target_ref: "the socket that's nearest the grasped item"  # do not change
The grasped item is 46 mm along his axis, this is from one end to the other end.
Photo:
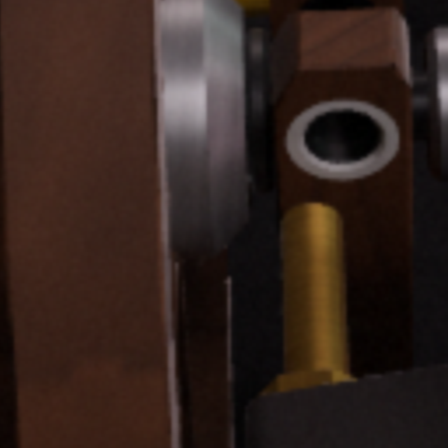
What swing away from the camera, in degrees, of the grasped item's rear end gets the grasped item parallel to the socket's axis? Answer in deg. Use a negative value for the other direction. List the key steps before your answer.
If it were straight, the grasped item would be seen about 48° from end-on
It's seen about 48° from end-on
Its rear end leans 48 - 48 = 0°
Answer: 0
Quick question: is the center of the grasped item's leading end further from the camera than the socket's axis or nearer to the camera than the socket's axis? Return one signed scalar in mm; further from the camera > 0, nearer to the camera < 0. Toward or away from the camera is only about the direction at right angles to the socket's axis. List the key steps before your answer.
Leading end at [311, 215], socket at [342, 139]
Gap along the axis ≈ 1.6 mm
Pushed straight in, it lands at [311, 201]
Its miss has a component of 61.0 px further from the camera
Scale that way ≈ 8.41 px/mm
Offset = 61.0 / 8.41 = 7.3 mm
Answer: +7.3
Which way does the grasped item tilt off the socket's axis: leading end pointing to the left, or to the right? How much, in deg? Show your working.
Leading end at [311, 215]
10 mm back along its center line: [314, 309]
If it were straight, that would be at [314, 308]
The difference has a component of 0.4 px to the right
At about 12.68 px/mm, that's 0.4 / 12.68 = 0.0 mm
Its rear end leans asin(0.0 / 10) = 0° that way
Answer: 0°
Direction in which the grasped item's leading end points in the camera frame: [0.08, -0.74, 0.67]
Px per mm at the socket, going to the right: 12.6
